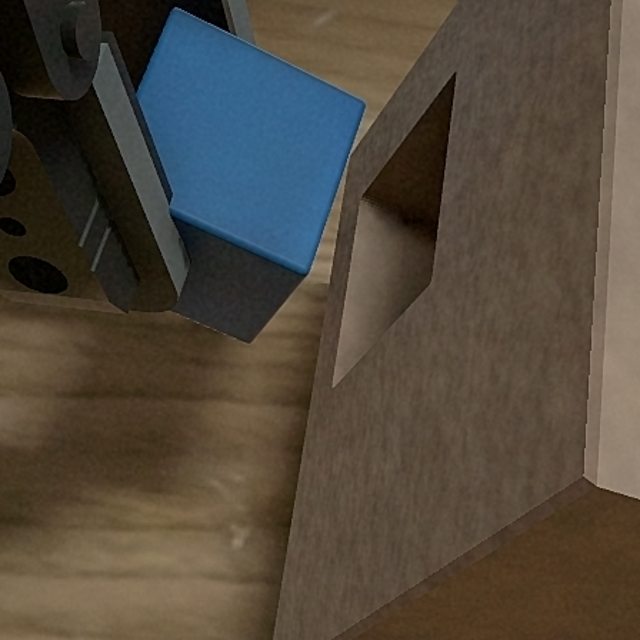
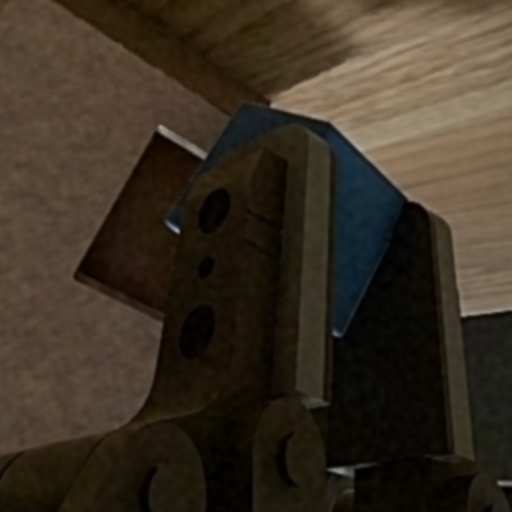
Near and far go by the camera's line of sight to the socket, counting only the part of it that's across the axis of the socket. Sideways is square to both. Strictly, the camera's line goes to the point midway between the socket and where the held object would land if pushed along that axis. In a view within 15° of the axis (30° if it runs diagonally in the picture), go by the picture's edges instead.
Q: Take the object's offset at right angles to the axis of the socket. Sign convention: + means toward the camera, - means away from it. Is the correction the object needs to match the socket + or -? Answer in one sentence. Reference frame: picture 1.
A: The correction is +.
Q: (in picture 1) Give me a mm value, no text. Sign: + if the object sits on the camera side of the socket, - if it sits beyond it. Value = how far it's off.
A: -12.1
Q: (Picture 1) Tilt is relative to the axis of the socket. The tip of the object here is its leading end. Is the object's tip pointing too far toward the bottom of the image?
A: Yes
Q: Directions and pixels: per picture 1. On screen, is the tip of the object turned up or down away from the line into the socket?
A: down
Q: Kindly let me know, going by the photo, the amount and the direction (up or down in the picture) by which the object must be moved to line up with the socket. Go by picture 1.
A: Up, 2.7 mm
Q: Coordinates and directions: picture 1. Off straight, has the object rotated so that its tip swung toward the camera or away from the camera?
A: Toward the camera
